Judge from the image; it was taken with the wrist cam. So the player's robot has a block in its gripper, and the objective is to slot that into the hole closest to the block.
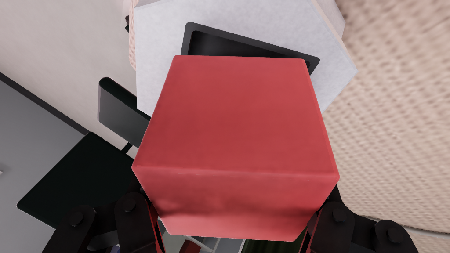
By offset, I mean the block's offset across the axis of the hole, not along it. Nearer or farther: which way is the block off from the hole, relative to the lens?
Nearer
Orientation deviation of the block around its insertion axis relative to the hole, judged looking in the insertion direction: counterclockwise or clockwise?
counterclockwise
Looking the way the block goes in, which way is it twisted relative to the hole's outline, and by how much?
Counterclockwise, 15°
